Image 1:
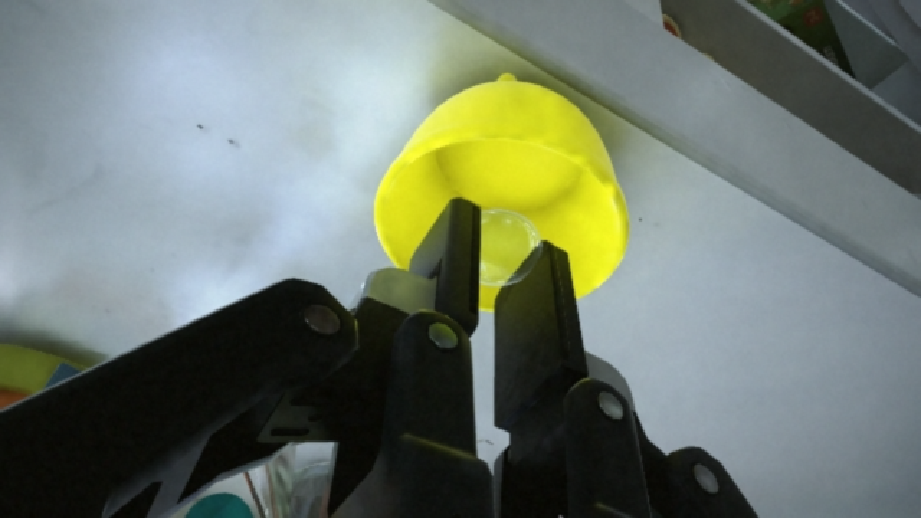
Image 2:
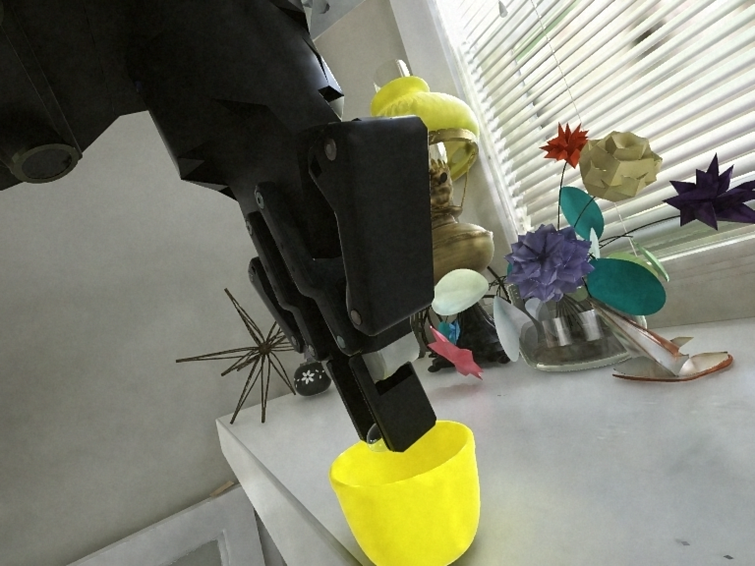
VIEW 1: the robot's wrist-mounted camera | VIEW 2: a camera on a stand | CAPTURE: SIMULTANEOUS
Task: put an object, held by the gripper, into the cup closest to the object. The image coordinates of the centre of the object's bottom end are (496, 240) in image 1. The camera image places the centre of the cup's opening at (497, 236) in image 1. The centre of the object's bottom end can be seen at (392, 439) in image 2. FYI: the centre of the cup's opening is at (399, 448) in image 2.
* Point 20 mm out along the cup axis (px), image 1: (488, 304)
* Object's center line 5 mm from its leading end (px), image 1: (496, 254)
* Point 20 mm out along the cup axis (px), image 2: (386, 398)
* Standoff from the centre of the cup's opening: 5 mm
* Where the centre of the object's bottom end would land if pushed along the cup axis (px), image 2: (395, 452)
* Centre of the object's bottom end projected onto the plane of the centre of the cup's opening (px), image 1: (498, 225)
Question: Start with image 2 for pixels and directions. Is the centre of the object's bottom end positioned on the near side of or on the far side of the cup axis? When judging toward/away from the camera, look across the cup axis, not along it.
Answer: Near side
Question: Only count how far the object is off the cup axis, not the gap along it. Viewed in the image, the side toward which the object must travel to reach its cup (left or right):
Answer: Right
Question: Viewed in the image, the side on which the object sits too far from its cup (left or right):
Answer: Left
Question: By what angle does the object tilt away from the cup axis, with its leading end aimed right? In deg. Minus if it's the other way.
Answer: +10
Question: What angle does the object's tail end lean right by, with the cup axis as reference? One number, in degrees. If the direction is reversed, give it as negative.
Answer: -10
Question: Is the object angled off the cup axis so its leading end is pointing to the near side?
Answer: No
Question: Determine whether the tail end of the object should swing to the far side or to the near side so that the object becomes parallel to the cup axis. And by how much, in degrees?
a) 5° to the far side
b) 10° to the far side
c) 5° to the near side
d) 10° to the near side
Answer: a
